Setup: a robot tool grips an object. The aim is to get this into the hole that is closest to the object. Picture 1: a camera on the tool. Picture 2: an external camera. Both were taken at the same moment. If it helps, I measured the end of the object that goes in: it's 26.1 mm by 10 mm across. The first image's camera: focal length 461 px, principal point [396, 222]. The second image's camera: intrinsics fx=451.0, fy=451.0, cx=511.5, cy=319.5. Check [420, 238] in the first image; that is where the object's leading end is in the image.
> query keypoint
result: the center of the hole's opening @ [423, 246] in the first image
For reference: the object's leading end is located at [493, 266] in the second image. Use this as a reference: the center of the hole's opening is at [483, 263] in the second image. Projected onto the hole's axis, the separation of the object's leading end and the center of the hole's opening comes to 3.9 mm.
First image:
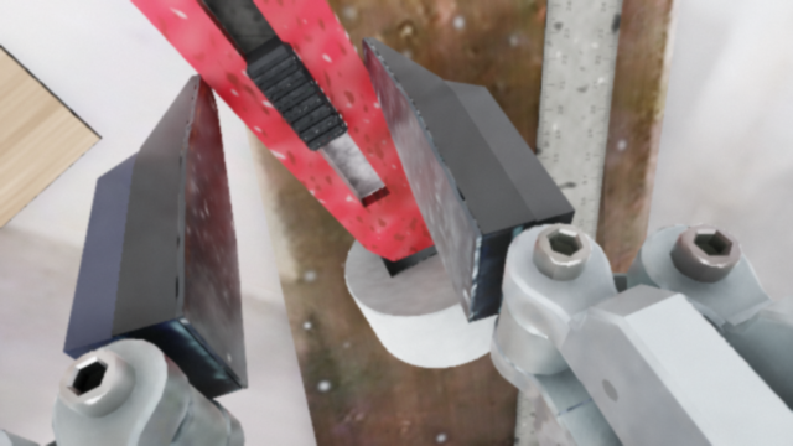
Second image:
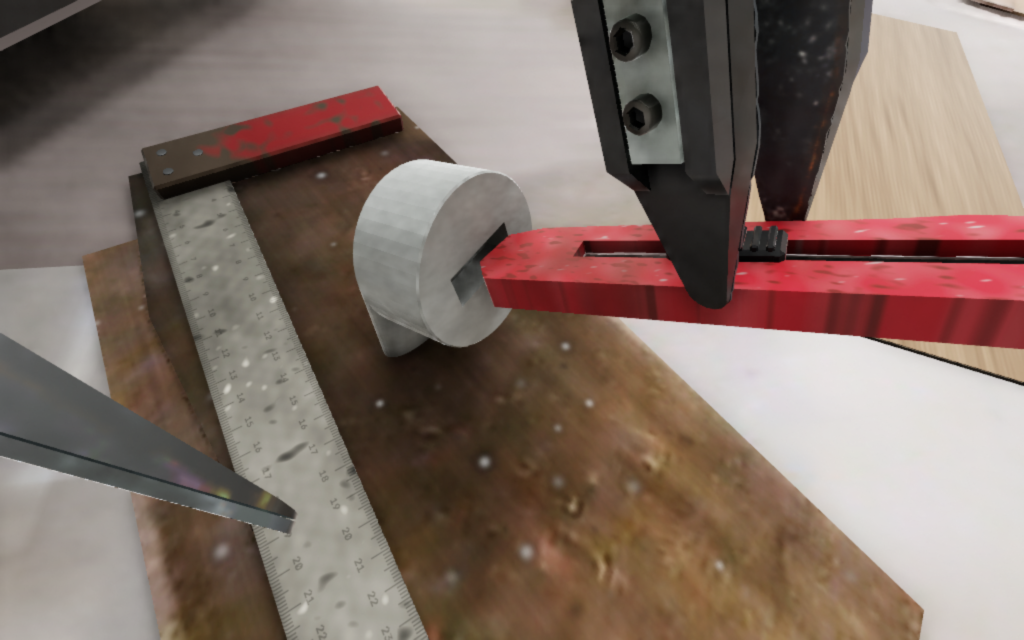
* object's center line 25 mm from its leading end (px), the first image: [386, 190]
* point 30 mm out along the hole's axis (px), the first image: [392, 173]
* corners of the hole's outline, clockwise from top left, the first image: [380, 255], [453, 217], [469, 236], [391, 277]
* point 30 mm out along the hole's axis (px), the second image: [568, 289]
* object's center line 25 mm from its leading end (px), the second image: [568, 269]
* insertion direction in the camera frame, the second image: [-0.81, -0.30, 0.51]
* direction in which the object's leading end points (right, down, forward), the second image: [-0.85, -0.09, 0.52]
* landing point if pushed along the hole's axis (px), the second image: [483, 263]
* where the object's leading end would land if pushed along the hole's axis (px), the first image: [424, 246]
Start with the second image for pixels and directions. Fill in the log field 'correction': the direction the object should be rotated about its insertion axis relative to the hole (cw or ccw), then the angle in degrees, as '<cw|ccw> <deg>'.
ccw 8
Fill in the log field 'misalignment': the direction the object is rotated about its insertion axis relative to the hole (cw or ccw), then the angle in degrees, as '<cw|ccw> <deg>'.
cw 8
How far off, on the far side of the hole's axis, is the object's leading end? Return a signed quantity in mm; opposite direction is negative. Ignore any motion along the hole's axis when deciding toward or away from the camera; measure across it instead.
-0.1
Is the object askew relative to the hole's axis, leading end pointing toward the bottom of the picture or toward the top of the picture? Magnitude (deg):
12 degrees down
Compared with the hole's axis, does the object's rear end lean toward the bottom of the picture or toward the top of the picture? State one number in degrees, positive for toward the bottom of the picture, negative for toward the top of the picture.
-12
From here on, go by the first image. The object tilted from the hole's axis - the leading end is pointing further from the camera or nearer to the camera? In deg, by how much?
9 degrees further
